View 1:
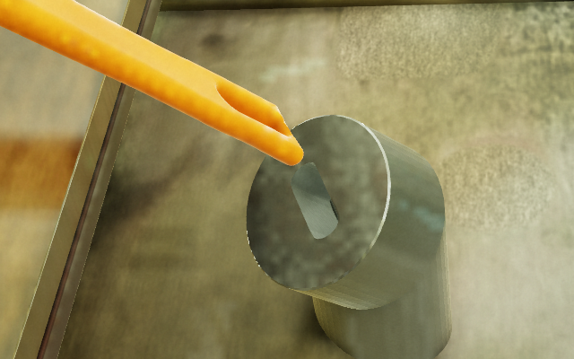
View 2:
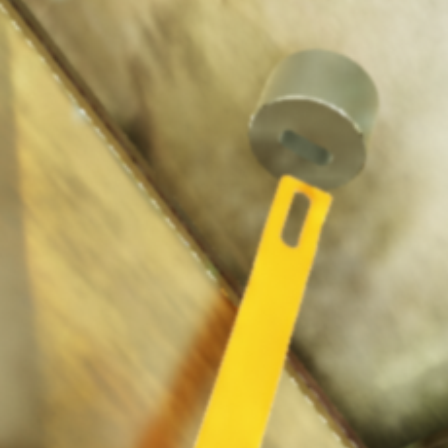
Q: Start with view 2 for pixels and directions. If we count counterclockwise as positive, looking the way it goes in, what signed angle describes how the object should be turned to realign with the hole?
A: -6°

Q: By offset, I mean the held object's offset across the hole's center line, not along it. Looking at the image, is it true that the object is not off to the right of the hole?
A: No

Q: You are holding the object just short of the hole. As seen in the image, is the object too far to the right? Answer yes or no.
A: Yes

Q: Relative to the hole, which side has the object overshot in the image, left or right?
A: Right

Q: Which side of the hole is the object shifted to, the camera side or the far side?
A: The camera side, 16.6 mm.

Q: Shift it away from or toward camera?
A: Away

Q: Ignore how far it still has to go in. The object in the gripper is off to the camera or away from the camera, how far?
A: To the camera, 16.6 mm.
